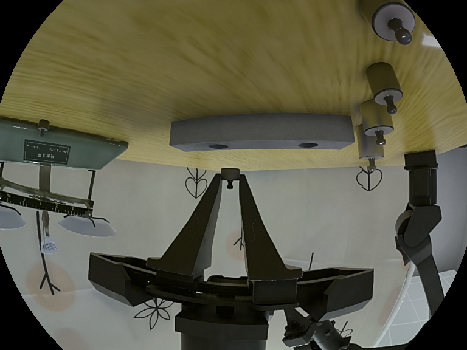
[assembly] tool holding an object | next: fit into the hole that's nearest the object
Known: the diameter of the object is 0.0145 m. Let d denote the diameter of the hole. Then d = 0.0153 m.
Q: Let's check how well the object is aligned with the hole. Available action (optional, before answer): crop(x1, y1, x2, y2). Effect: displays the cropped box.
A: crop(180, 120, 280, 220)
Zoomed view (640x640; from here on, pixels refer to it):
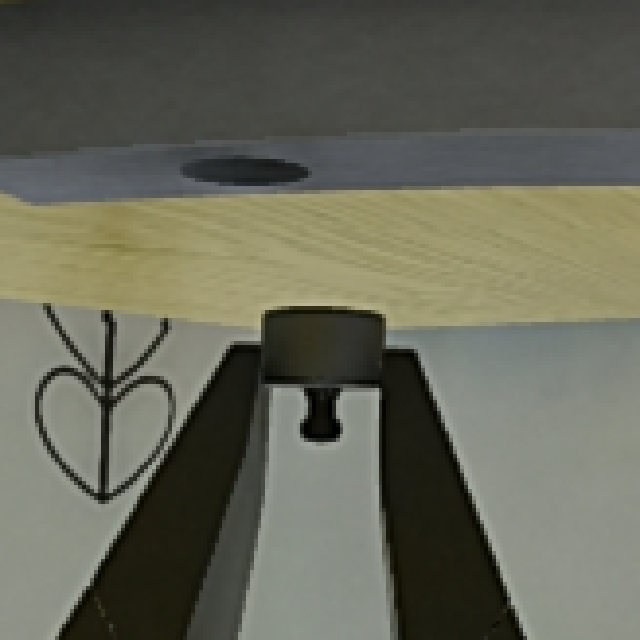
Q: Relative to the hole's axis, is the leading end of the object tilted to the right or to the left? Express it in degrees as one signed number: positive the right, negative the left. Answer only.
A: 1
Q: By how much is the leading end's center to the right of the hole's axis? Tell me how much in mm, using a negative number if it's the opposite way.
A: 10
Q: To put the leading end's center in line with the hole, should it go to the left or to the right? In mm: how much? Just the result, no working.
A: 10 mm left
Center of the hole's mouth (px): [245, 172]
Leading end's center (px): [324, 313]
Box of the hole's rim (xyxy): [179, 157, 310, 186]
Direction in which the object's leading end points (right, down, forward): [0.03, -1.00, 0.09]
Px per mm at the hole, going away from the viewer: 1.9
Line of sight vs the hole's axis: 77°
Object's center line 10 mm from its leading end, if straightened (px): [323, 399]
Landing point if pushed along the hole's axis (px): [326, 176]
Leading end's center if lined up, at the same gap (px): [241, 311]
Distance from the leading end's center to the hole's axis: 10 mm
